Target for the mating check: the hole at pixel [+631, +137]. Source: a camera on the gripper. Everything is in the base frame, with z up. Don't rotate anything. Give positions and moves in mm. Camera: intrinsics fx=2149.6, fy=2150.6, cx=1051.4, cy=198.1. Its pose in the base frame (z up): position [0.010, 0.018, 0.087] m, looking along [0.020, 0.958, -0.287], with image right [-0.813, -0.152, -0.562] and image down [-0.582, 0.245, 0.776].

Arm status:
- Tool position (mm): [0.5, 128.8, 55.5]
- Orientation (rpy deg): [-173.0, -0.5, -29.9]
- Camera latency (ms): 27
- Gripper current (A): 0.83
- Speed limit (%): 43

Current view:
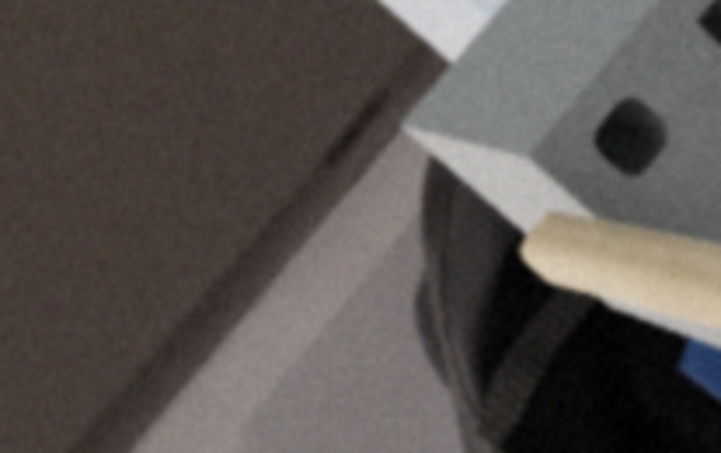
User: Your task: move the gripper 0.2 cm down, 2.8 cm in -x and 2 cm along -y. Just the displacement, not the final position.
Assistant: [-28.0, -20.0, -2.0]
